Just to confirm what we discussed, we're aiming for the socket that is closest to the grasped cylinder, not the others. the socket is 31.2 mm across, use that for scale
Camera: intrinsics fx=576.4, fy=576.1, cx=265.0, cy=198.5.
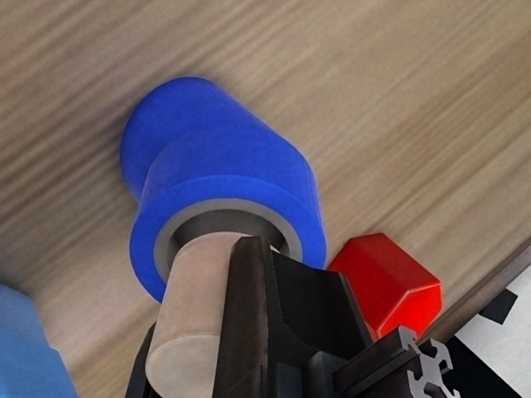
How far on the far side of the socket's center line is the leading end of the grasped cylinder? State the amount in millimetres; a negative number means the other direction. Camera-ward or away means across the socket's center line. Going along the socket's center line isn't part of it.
-1.5
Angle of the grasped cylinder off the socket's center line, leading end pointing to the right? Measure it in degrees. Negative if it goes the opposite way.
+5.0
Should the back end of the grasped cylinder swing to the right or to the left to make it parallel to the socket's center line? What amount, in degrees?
5.0° right
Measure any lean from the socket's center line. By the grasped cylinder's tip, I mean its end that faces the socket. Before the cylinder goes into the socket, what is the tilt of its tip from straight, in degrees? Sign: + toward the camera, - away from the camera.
+4.0°
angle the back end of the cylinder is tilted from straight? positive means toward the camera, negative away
-4.0°
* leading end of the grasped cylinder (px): (232, 274)
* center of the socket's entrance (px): (228, 258)
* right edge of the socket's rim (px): (289, 261)
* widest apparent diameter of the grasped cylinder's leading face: 119 px
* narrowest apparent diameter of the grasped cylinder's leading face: 82 px
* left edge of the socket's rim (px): (166, 256)
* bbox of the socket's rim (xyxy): [166, 208, 289, 302]
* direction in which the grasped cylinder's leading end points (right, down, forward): [0.07, -0.63, 0.78]
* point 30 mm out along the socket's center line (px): (223, 352)
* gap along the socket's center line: 7.4 mm
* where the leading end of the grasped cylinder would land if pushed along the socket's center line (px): (233, 254)
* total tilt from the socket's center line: 6.4°
